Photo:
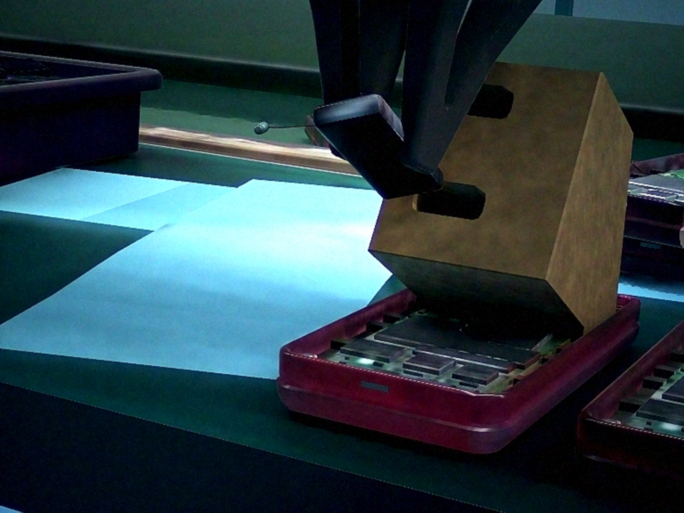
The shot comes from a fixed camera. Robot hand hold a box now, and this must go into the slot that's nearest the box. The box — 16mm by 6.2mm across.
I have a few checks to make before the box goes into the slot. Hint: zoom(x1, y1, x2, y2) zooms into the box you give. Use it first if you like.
zoom(330, 40, 560, 270)
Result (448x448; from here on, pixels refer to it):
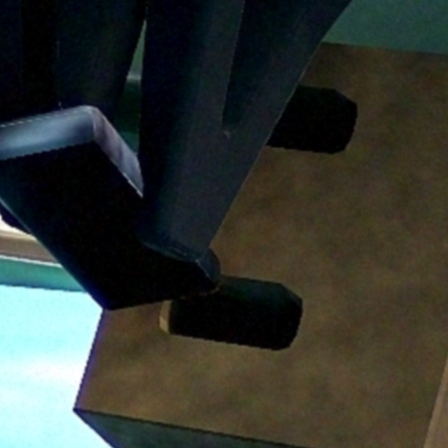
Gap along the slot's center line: 4.1 mm
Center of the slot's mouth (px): (231, 309)

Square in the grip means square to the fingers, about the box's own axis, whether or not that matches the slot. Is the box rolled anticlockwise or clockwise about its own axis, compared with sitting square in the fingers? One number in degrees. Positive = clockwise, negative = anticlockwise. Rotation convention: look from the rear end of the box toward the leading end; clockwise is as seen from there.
-19

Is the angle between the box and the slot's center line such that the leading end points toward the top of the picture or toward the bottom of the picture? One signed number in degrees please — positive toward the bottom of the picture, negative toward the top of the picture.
-1
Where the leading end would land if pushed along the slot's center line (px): (173, 298)

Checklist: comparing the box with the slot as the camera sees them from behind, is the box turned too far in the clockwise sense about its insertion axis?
No
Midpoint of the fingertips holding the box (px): (100, 245)
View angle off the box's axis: 29 deg
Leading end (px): (163, 286)

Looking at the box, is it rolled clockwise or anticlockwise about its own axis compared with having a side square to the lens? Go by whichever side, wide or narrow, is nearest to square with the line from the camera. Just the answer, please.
Clockwise
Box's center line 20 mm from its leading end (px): (108, 224)
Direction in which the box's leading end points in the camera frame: [0.37, 0.32, 0.87]
